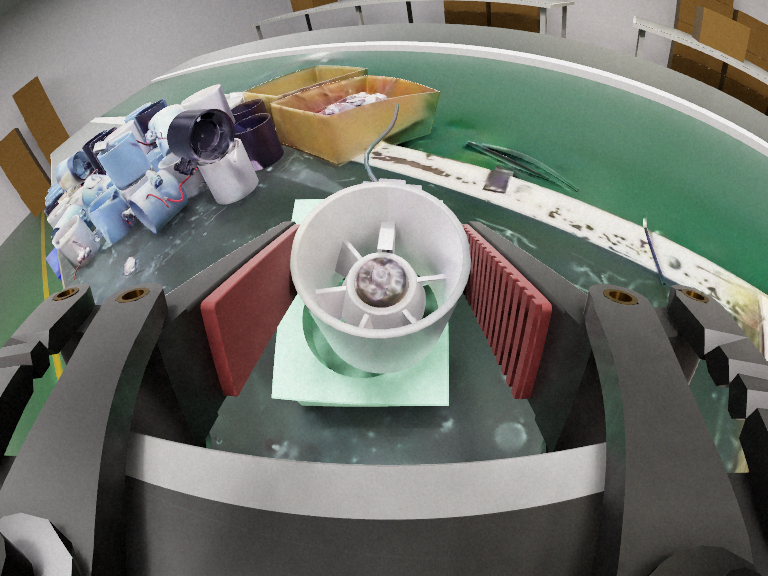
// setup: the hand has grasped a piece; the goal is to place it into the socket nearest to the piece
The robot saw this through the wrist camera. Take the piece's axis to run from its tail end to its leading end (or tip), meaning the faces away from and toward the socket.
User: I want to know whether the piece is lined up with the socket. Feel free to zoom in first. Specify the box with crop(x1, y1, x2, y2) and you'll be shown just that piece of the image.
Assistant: crop(260, 170, 560, 470)
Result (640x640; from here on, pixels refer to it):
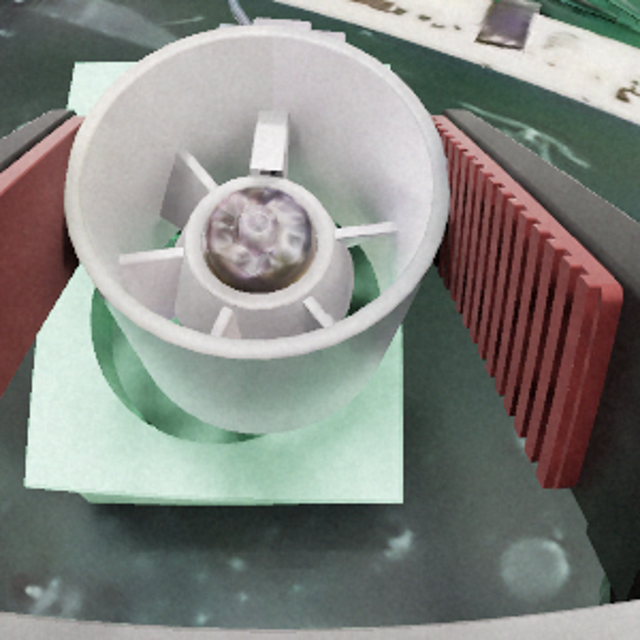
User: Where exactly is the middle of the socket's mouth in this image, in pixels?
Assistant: [217, 313]
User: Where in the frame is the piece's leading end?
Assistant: [262, 305]
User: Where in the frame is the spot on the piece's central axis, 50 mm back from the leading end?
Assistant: [256, 185]
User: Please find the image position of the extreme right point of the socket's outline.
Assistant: [348, 312]
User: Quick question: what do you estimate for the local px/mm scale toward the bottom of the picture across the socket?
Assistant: 4.4
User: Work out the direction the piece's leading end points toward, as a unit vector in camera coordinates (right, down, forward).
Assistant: [0.01, 0.42, 0.91]
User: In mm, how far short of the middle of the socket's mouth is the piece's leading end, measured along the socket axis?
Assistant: Can't tell exactly when looking along the axis: probably 2 to 19 mm. A side view would help.
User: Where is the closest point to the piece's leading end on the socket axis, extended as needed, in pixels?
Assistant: [215, 307]
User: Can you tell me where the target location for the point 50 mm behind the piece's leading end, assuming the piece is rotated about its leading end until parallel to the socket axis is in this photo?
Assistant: [254, 219]
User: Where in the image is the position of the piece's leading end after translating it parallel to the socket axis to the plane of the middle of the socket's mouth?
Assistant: [262, 310]
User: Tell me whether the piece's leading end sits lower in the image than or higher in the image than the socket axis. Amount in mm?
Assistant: Higher, 0.5 mm
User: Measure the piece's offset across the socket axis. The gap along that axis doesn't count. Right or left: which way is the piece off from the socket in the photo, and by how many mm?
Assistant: Right, 9.9 mm
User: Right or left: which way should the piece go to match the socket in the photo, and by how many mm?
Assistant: Left, 9.9 mm
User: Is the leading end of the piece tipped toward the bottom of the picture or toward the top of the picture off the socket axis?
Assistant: Down
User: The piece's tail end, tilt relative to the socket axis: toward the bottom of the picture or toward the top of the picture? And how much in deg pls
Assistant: Up, 6°
